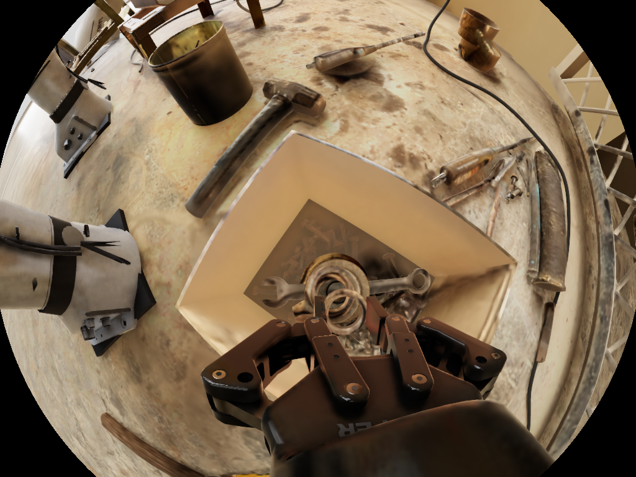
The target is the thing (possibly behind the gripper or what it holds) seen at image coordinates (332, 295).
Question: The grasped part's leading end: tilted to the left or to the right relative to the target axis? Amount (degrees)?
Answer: Can't tell exactly from this view: somewhere between 28° left and 3° right. A closer look or another angle would help.
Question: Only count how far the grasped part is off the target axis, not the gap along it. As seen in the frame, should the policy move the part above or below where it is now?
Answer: Above
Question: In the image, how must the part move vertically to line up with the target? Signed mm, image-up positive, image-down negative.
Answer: +12.2 mm
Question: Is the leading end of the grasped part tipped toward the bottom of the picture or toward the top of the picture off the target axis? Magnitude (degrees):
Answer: Hard to tell from this view: somewhere between 15° up and 18° down. A closer look or another angle would help.
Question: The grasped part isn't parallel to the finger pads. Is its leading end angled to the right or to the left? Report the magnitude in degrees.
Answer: Unclear from this view: probably between 20° left and 11° right. I'd look again from closer, or from another side.
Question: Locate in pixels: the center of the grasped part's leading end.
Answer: (344, 311)
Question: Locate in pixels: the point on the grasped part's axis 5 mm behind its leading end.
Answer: (345, 312)
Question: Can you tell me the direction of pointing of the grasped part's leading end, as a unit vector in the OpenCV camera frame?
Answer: [-0.04, 0.06, 1.00]
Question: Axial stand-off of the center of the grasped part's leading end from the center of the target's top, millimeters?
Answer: Can't tell exactly from nearly end-on: about 0 to 8 mm. A side view would settle it.
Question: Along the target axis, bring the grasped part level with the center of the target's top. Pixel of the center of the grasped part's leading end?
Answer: (343, 310)
